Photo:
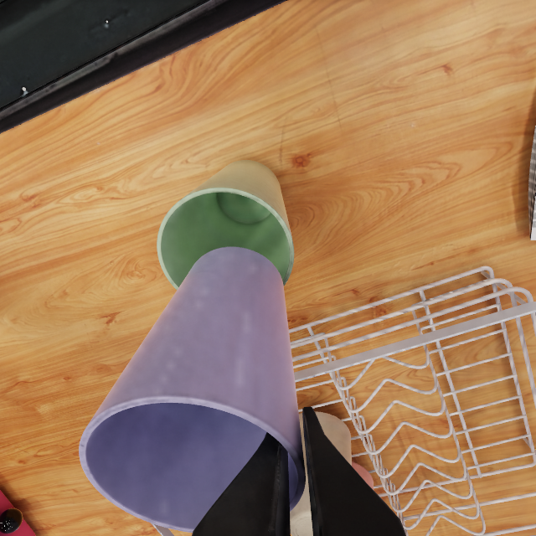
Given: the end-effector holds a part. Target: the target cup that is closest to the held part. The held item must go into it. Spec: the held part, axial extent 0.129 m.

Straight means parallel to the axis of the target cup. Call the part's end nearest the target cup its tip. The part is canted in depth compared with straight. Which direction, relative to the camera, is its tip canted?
Toward the camera

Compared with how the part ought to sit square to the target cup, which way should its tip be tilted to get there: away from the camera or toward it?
Away from the camera
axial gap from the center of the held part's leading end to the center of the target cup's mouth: 7.9 mm
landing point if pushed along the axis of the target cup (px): (237, 280)

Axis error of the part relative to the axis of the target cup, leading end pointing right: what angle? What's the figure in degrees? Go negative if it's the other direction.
-1
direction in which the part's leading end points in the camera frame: [0.07, -0.53, 0.84]
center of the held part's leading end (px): (236, 286)

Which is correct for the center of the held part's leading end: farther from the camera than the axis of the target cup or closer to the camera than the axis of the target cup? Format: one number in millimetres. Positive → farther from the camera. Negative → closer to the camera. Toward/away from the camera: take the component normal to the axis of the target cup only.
15.5

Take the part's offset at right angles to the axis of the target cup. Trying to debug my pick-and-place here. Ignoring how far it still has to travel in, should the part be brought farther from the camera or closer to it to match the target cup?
Closer
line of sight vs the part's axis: 36°
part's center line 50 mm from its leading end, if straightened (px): (223, 332)
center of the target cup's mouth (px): (224, 254)
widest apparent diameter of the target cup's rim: 130 px
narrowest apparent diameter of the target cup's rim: 114 px
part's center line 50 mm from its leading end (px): (224, 338)
